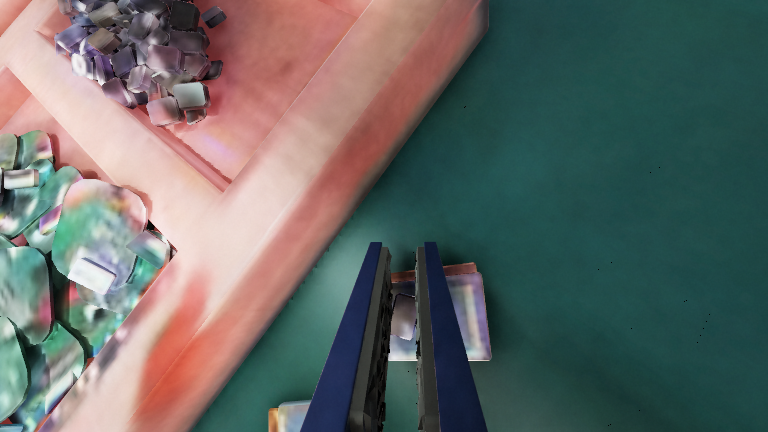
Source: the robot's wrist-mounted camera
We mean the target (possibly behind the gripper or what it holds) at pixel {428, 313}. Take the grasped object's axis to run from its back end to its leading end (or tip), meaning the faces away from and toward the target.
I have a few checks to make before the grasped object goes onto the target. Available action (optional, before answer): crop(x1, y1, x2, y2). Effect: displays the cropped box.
crop(320, 170, 580, 430)
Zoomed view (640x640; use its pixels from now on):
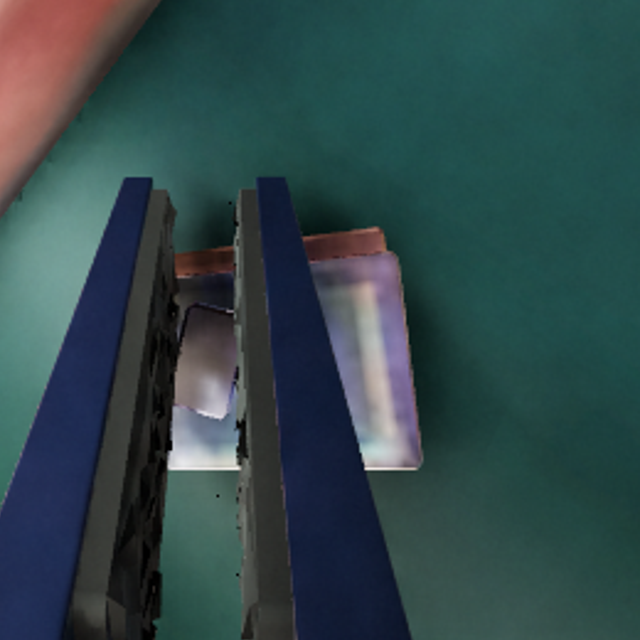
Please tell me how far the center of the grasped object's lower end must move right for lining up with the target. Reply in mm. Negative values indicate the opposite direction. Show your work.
Leading end at [207, 357], target at [267, 353]
Gap along the axis ≈ 3.6 mm
Pushed straight on, it lands at [211, 354]
Its miss has a component of 55.3 px left
Scale that way ≈ 7.12 px/mm
Offset = 55.3 / 7.12 = 7.8 mm
Answer: 7.8
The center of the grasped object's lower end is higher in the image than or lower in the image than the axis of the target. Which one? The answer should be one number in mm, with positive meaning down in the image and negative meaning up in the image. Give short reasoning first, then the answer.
Leading end at [207, 357], target at [267, 353]
Gap along the axis ≈ 3.6 mm
Pushed straight on, it lands at [211, 354]
Its miss has a component of 2.3 px down in the image
Scale that way ≈ 7.51 px/mm
Offset = 2.3 / 7.51 = 0.3 mm
Answer: 0.3
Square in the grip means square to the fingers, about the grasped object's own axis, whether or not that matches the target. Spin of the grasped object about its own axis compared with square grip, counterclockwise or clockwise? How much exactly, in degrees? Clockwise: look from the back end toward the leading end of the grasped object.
14° clockwise
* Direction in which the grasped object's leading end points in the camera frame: [0.10, 0.17, 0.98]
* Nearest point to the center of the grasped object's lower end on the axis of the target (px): [265, 355]
